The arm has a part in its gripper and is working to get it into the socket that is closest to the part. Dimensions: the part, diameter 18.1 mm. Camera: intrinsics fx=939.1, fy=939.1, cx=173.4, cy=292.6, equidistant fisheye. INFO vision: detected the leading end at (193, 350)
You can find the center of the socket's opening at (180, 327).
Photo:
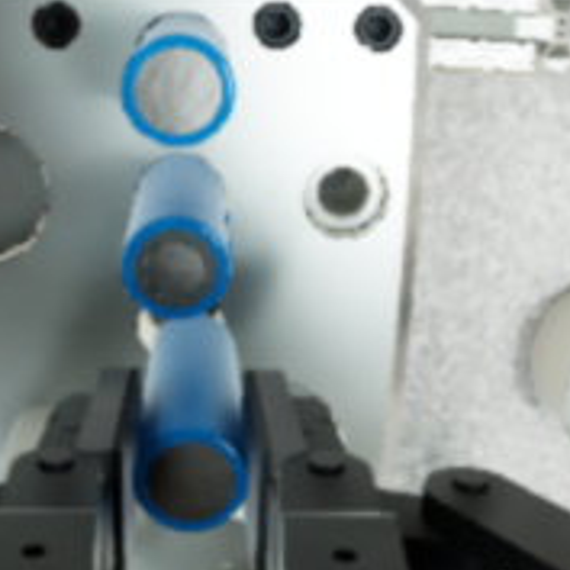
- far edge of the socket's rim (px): (179, 365)
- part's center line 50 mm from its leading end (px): (191, 446)
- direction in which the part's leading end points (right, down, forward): [0.03, -0.26, 0.96]
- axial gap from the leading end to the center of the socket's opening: 6.8 mm
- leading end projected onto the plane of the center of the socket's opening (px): (193, 338)
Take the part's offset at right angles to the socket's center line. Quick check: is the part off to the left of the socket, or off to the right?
It's off to the right.
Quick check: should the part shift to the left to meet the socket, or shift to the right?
It should shift to the left.
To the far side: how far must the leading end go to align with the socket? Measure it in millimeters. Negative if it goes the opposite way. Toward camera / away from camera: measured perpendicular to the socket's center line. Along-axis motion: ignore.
-2.8
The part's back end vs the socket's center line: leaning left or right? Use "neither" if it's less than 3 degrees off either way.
neither
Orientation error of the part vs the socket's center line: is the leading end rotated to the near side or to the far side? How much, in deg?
far side, 5 degrees
